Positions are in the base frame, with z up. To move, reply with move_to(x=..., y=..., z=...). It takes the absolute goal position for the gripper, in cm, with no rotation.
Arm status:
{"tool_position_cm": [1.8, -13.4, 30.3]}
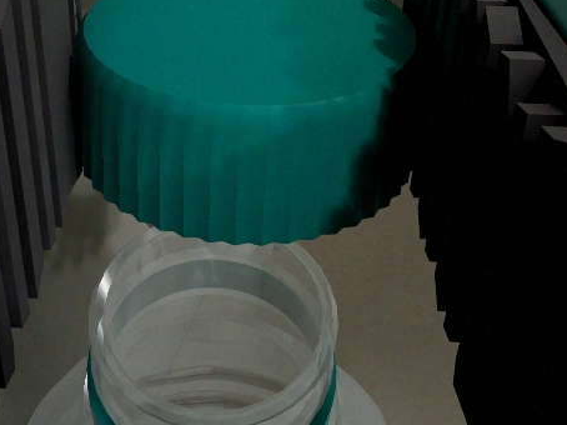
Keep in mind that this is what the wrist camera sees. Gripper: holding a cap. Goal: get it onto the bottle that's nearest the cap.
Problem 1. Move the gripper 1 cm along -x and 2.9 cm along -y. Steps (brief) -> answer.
Now at [1.8, -13.4, 30.3]
Move by [-1.0, -2.9, 0.0]
x: 1.8 - 1.0 = 0.8
y: -13.4 - 2.9 = -16.3
z: 30.3 + 0.0 = 30.3
Answer: move_to(x=0.8, y=-16.3, z=30.3)
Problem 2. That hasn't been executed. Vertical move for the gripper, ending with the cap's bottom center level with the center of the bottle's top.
move_to(x=1.8, y=-13.4, z=27.9)
